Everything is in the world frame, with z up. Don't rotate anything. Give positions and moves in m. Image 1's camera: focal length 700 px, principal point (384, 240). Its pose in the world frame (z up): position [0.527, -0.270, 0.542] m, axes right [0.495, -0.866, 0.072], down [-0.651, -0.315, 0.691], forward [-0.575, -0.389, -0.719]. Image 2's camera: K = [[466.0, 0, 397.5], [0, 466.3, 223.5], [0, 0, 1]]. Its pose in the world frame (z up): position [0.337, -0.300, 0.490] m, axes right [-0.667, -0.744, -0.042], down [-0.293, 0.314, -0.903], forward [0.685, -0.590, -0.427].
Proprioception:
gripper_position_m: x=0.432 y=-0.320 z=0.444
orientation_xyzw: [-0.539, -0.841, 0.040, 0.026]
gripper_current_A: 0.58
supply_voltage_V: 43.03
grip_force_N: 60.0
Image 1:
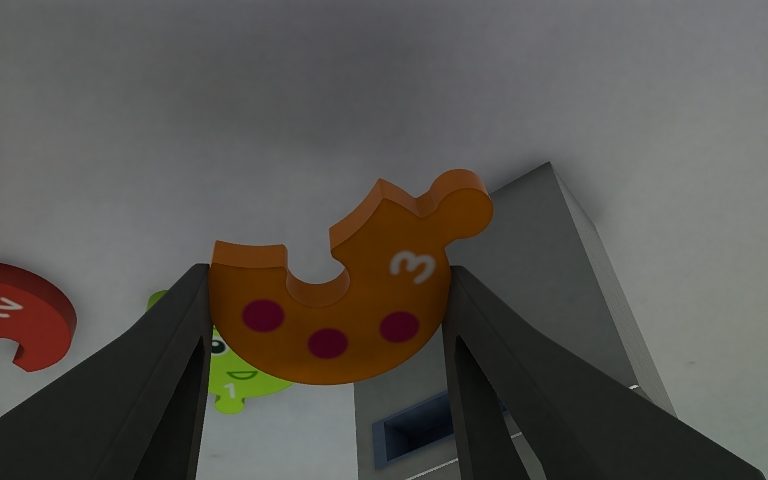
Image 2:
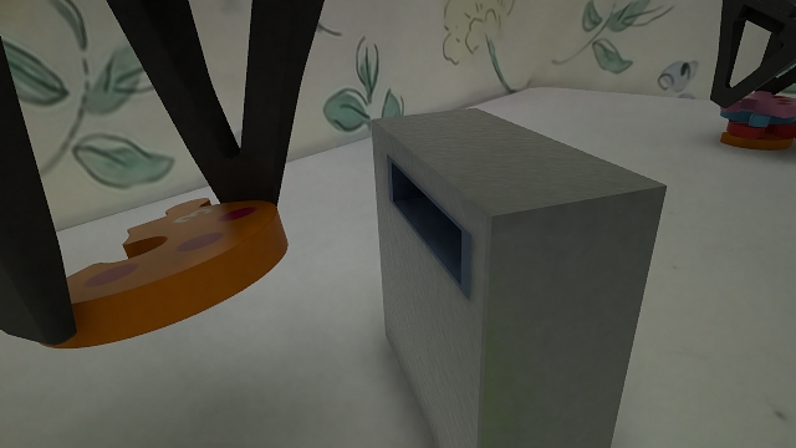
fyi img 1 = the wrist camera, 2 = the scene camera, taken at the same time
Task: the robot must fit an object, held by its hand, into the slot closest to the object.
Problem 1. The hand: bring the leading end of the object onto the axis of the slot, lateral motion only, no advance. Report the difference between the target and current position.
x=-0.001 y=0.000 z=-0.001
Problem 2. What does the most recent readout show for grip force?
60.0 N
